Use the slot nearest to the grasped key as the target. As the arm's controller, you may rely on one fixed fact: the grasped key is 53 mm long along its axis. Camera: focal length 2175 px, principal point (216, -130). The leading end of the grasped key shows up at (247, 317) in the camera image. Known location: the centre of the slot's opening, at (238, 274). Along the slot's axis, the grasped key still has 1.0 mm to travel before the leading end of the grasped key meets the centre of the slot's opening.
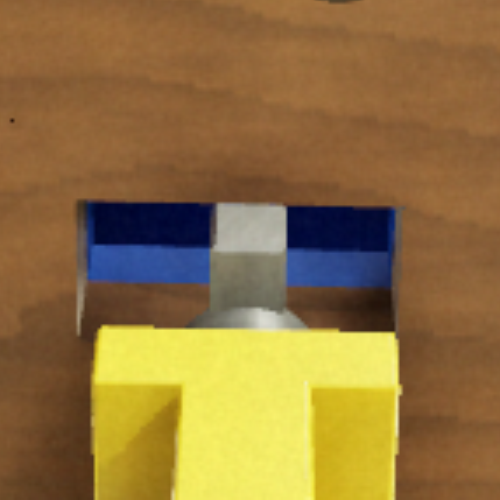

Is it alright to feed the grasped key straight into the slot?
No. Tilt the grasped key's back end 6° towards the camera, pivoting on its leading end. Move the grasped key 0.6 mm left and 2.1 mm towards the camera. Then guide it straight in.
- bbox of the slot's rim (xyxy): [76, 202, 402, 345]
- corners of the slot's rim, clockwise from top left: (76, 202), (402, 209), (395, 345), (79, 337)
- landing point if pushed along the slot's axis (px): (247, 306)
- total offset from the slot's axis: 2.2 mm
